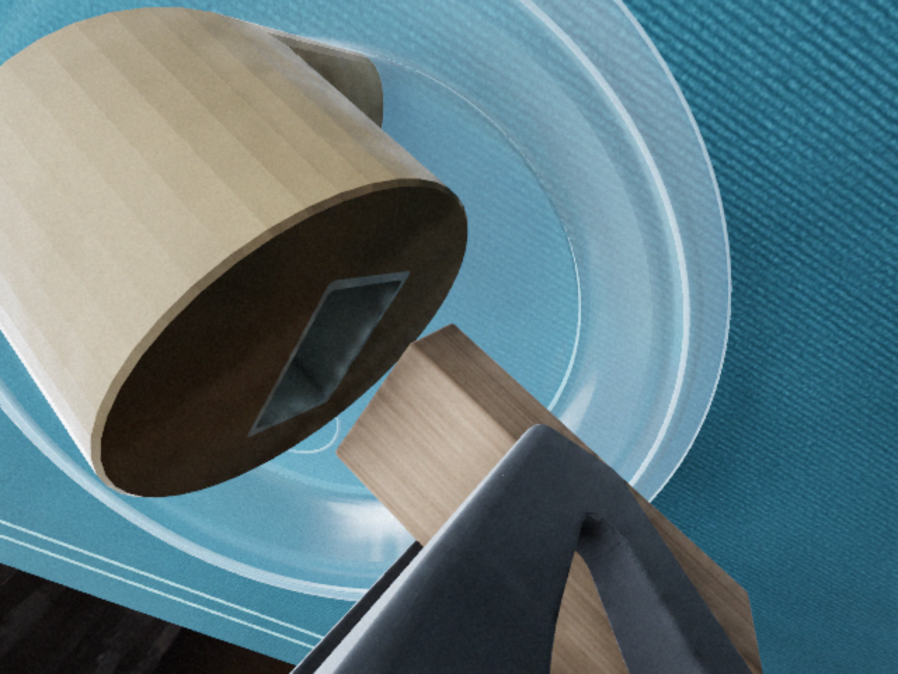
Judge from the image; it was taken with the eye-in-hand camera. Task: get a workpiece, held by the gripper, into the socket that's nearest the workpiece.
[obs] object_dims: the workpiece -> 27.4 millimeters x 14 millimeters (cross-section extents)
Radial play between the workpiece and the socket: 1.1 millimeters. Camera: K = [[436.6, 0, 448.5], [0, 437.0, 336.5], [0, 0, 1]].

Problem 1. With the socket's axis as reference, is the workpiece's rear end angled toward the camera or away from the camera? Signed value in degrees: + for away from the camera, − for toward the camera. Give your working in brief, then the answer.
If it were straight, the workpiece would be seen about 76° from end-on
It's seen about 79° from end-on
Its rear end leans 79 - 76 = 3° away from the camera, so its leading end points toward the camera
=> 3
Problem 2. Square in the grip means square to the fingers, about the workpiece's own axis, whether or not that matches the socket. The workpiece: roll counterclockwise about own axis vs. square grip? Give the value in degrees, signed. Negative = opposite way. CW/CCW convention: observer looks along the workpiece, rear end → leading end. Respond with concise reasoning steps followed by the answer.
Across its leading end, its midline runs from x=357, y=435 to x=433, y=330
Square in the fingers, that would run from x=358, y=435 to x=432, y=330
So it's rolled about 1° clockwise
=> -1
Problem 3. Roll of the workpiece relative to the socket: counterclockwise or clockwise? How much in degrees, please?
counterclockwise, 1 deg
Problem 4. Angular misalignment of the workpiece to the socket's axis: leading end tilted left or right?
left
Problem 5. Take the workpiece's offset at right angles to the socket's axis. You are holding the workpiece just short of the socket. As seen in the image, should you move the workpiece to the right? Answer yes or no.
No
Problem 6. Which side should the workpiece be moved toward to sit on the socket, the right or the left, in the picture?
left
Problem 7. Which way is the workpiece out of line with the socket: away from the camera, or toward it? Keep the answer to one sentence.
It is out of line away from the camera.
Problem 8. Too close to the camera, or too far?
Too far.
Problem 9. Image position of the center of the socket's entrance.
x=328, y=354
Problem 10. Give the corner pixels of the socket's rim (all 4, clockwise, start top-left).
x=330, y=290, x=403, y=279, x=327, y=397, x=254, y=429
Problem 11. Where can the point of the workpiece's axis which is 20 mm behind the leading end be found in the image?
x=478, y=472
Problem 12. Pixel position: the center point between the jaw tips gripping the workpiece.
x=511, y=504
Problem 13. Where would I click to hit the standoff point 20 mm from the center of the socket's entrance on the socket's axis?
x=412, y=448
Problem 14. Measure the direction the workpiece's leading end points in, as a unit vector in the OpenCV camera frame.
[-0.72, -0.67, 0.18]
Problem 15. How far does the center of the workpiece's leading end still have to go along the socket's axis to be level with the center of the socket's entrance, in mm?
9.3 mm
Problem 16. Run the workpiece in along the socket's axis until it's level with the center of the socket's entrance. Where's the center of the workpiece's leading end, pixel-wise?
x=356, y=349
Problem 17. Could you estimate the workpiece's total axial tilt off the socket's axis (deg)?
4 deg
